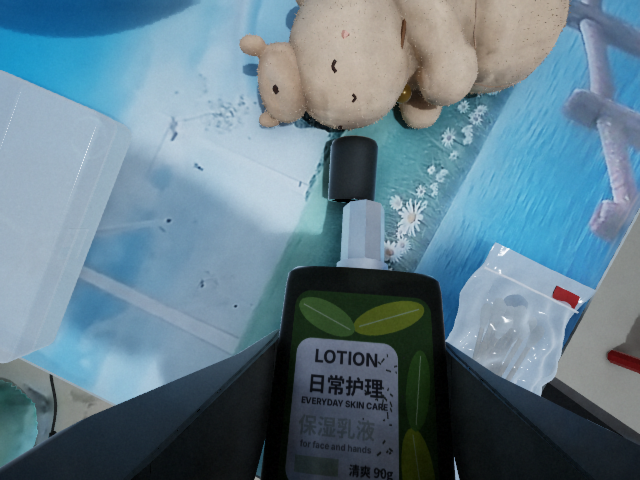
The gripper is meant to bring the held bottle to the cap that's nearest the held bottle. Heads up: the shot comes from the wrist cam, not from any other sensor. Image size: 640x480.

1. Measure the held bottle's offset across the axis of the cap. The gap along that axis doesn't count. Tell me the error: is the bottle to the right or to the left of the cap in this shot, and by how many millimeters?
To the right, 6 millimeters
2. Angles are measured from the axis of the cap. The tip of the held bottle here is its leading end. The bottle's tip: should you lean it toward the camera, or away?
toward
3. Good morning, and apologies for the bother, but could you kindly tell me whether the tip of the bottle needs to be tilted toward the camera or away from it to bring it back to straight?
Toward
